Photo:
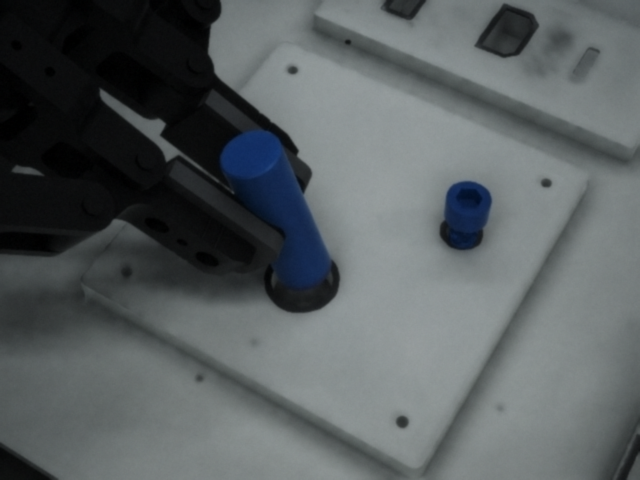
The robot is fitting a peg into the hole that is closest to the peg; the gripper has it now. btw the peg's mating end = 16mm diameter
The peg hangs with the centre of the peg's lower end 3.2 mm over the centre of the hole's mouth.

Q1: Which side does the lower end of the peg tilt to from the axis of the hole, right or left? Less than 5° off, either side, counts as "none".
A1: right

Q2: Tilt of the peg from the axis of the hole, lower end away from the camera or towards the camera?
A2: towards

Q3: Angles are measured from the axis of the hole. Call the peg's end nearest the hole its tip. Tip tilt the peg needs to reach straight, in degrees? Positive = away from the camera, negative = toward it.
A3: +5.2°

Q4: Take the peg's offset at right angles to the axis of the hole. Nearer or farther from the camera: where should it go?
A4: nearer

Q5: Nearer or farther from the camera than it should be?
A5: farther

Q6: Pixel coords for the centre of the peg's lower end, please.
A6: (304, 268)

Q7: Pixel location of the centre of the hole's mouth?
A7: (302, 279)

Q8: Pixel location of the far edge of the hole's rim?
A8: (300, 253)

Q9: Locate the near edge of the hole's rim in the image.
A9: (303, 306)

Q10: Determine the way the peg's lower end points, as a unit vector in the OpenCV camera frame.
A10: [0.26, 0.59, 0.76]

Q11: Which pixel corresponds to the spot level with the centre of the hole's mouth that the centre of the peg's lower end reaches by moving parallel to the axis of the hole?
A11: (305, 274)
